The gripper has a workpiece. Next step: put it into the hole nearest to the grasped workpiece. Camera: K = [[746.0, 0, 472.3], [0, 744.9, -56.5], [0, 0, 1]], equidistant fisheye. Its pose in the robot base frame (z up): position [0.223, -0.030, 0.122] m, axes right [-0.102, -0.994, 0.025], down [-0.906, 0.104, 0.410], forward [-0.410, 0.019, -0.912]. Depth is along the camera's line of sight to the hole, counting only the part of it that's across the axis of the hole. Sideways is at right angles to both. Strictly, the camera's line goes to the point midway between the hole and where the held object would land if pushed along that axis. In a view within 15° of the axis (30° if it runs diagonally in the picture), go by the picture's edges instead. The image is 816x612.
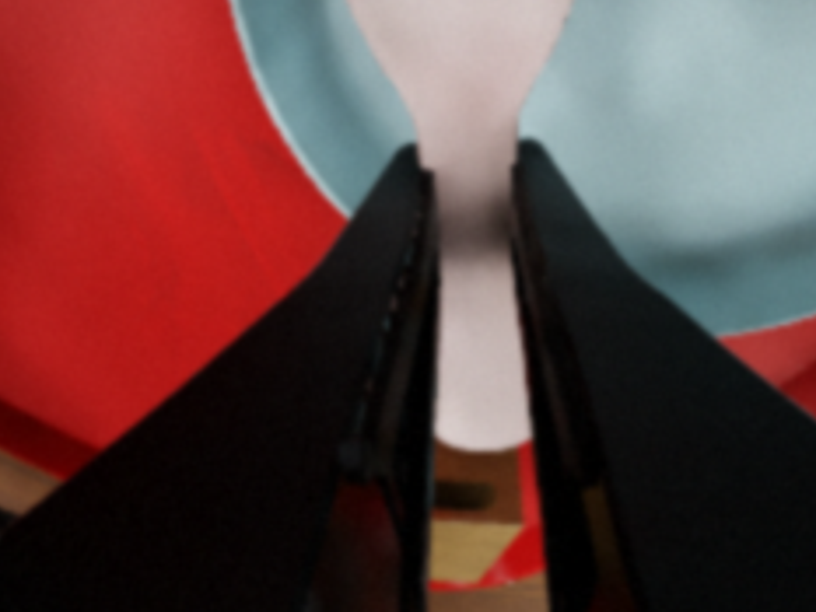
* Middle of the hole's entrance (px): [444, 494]
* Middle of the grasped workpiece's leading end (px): [487, 445]
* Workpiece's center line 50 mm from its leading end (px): [480, 338]
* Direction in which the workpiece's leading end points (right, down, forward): [0.04, 0.87, 0.49]
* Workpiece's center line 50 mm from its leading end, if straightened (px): [551, 319]
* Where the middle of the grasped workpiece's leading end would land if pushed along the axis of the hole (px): [465, 484]
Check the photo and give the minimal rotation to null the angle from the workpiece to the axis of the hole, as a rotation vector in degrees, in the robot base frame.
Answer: [2, 5, -15]
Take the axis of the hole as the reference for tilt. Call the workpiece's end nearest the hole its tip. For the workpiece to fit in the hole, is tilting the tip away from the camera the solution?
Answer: No
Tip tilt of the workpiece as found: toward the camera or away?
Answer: As found, the tip is tilted 11° away from the camera.
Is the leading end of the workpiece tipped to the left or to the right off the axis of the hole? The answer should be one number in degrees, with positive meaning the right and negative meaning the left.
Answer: +11
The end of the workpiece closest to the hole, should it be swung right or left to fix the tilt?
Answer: It should be swung left.
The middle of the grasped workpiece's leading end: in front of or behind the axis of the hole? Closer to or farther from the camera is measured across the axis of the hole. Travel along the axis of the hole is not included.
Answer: Behind
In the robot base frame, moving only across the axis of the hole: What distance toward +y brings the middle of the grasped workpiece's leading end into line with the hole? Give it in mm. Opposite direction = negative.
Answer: +4.9
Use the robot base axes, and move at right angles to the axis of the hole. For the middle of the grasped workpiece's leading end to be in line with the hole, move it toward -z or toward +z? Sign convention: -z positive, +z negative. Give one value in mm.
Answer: -3.4
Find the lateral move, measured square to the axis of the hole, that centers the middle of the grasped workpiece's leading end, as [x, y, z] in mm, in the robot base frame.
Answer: [1.6, 4.9, 3.4]
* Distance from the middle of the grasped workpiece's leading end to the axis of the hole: 6.2 mm
